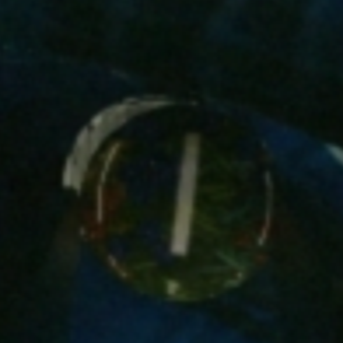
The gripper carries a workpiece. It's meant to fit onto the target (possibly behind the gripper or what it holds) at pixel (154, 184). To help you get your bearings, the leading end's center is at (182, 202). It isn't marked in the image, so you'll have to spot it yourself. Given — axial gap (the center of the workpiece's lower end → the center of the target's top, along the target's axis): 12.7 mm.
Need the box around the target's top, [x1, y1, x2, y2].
[63, 96, 242, 268]

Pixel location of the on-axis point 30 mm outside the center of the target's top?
(169, 236)

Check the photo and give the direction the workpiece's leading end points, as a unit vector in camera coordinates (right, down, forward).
[0.02, -0.20, 0.98]

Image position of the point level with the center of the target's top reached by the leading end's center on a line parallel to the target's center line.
(174, 183)

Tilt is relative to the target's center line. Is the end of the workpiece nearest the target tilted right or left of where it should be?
right

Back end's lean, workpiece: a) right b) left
b
